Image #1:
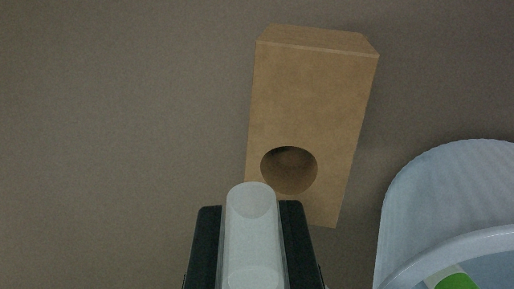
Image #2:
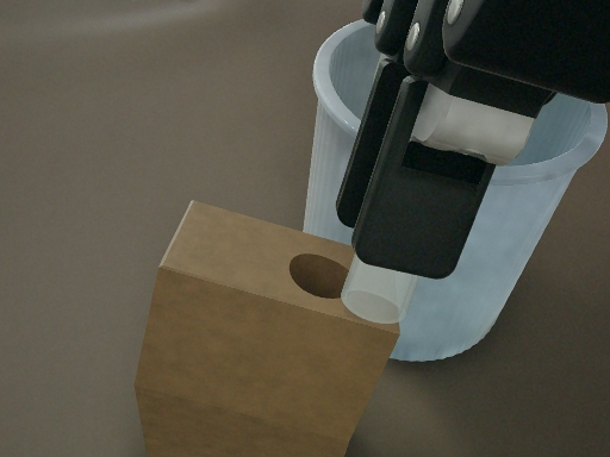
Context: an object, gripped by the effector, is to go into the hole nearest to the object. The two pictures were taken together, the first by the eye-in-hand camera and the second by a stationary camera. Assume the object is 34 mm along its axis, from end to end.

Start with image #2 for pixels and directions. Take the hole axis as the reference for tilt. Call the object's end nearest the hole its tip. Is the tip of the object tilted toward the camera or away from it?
toward
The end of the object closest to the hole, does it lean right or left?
It leans right.
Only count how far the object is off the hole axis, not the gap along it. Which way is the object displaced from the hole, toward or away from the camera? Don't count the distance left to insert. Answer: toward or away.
toward
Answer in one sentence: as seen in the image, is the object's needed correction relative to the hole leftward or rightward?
Its needed correction is leftward.
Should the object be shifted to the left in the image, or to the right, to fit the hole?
It should be shifted to the left.
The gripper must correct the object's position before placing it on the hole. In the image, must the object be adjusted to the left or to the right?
To the left
